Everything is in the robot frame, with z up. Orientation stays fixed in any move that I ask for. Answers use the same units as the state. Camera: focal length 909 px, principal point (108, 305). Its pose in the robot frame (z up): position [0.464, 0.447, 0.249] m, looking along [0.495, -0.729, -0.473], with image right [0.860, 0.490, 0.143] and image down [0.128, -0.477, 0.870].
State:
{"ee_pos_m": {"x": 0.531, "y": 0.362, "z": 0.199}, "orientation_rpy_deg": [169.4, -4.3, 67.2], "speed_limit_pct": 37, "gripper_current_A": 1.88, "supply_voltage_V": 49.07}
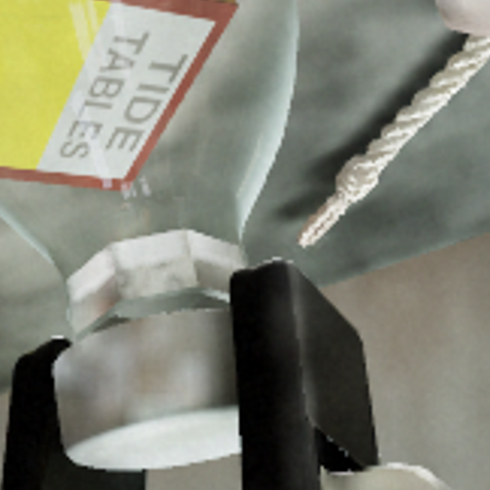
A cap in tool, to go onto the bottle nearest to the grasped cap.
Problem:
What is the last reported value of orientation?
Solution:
[169.4, -4.3, 67.2]
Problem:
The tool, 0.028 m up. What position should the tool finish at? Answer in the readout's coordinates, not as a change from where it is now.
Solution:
{"x": 0.531, "y": 0.362, "z": 0.227}
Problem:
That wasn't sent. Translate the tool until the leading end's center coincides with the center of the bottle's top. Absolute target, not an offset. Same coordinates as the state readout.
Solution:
{"x": 0.532, "y": 0.361, "z": 0.196}
